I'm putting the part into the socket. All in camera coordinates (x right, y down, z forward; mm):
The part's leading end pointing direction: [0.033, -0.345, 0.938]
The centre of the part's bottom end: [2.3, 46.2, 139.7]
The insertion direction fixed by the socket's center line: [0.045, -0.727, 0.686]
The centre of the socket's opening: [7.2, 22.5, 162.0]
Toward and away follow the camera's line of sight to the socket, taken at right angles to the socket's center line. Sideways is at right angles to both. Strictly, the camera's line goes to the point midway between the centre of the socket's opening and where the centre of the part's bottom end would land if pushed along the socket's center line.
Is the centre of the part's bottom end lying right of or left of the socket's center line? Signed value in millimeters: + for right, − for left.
-3

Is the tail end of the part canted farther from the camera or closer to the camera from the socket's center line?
Closer

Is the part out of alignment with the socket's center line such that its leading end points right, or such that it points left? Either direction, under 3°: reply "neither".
neither

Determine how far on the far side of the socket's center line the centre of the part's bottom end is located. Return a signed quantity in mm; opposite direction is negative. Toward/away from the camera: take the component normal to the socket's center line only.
0
